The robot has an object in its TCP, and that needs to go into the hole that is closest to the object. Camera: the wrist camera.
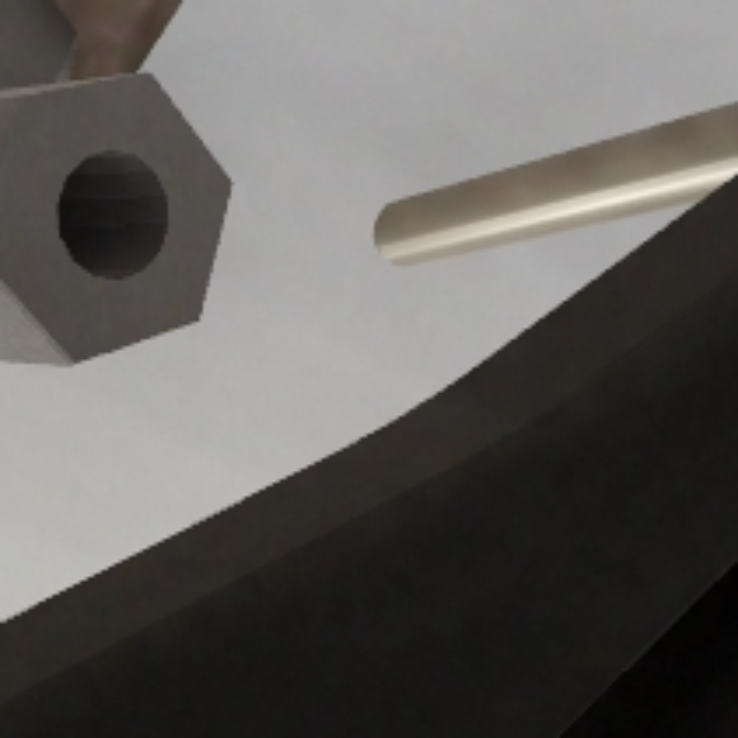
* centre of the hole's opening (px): [114, 215]
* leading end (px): [395, 236]
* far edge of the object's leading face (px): [423, 234]
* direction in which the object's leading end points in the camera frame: [-0.64, 0.18, 0.75]
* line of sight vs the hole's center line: 34 degrees
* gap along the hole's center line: 26.6 mm
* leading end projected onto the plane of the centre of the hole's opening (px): [155, 239]
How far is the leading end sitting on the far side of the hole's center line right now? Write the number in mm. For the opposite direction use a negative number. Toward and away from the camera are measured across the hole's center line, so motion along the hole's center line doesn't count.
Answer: +3.7
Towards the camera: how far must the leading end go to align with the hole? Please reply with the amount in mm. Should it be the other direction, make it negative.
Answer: +3.7
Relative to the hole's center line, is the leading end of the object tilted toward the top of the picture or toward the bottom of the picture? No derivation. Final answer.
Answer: down
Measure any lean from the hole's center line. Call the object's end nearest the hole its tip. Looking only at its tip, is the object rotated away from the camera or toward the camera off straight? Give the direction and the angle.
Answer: Away from the camera, 11°
